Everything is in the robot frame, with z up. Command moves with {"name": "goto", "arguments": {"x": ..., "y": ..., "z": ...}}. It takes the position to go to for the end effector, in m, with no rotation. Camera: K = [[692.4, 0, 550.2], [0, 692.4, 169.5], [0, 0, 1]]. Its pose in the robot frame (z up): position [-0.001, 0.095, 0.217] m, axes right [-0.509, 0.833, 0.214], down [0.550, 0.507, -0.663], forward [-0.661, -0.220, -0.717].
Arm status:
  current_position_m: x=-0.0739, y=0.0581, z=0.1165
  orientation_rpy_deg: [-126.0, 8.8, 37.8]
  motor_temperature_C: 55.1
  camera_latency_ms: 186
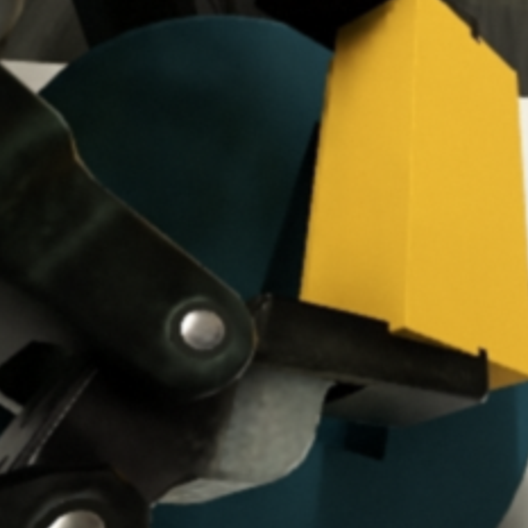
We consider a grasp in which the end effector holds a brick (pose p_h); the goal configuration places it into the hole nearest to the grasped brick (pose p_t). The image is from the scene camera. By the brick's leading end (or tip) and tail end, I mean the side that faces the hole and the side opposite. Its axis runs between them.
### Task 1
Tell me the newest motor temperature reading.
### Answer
55.1 C

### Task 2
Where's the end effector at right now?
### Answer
x=-0.0739, y=0.0581, z=0.1165
